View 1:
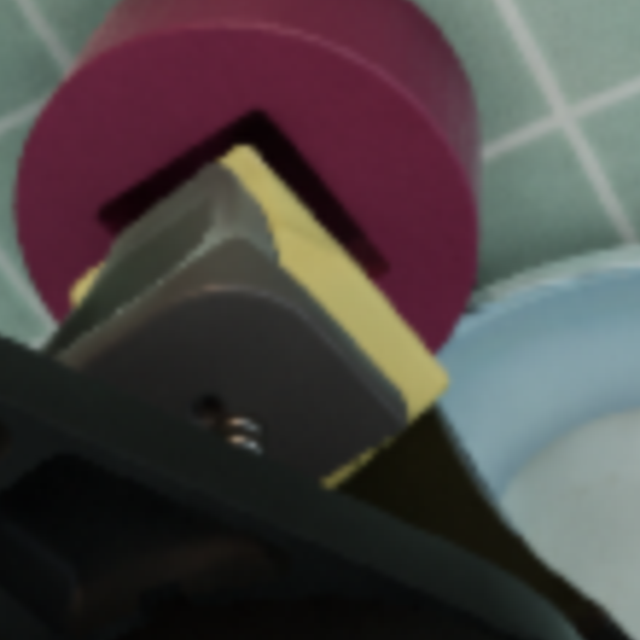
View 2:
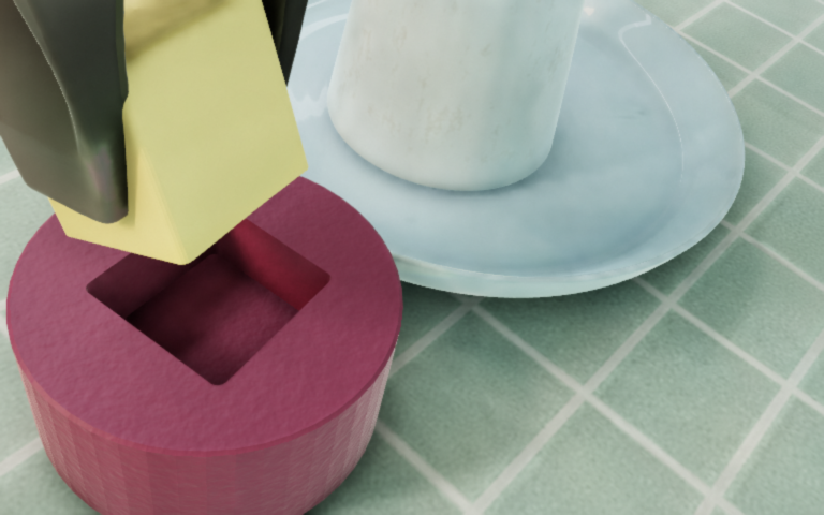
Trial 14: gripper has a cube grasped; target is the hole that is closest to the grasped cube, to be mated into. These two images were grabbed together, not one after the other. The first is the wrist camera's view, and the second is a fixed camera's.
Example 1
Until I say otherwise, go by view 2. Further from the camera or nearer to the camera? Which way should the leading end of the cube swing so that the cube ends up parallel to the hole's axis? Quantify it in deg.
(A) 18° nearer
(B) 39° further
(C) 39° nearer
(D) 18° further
D
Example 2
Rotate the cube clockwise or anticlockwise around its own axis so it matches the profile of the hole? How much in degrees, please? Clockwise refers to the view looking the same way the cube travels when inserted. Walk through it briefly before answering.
Across its leading end, its midline runs from (119, 249) to (251, 157)
Matched to the hole, that would run from (118, 249) to (252, 157)
So it's rolled about 1° anticlockwise
Answer: Clockwise, 1°
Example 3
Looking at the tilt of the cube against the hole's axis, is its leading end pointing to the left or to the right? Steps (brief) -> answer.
Leading end at (190, 200)
30 mm back along its center line: (129, 46)
If it were straight, that would be at (185, 65)
The difference has a component of 57.9 px to the left
At about 6.37 px/mm, that's 57.9 / 6.37 = 9.1 mm
Its tail end leans asin(9.1 / 30) = 18° that way, so its leading end points to the right
Answer: Right
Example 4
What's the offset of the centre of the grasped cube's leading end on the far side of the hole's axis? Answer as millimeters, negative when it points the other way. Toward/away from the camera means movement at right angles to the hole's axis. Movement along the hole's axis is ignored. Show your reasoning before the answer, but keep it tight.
View 2: leading end at (190, 200), hole at (215, 283)
View 1: leading end at (229, 296), hole at (242, 240)
Let g be the gap along the axis, d the offset away from view 2's camera, and s the offset to the right in view 2
s ≈ -4.4 mm
In view 2 it looks 15.6 mm out along the axis: 0.65 g + 0.76 d + 0.01 s = 15.6
In view 1 it looks 0.7 mm across the axis (right is positive): 0.99 d + 0.14 s = 0.7
Solving: g = 22.5 mm, d = 1.3 mm
Answer: 1.3
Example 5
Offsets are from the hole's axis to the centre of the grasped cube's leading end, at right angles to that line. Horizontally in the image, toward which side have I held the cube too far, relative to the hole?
The left.
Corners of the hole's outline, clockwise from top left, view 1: (91, 212), (260, 103), (394, 268), (226, 363)
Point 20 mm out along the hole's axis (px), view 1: (221, 308)
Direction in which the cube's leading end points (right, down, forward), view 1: [-0.23, -0.21, 0.95]
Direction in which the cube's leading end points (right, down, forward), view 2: [0.20, 0.82, 0.53]
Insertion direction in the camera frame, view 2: [-0.17, 0.67, 0.72]
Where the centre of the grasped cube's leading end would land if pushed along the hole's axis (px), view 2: (193, 279)
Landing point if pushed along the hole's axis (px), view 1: (253, 220)
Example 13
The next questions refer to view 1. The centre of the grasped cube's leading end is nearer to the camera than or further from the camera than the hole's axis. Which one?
Nearer
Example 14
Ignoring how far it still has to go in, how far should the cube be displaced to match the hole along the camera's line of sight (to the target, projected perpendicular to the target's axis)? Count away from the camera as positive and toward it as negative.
+4.5 mm
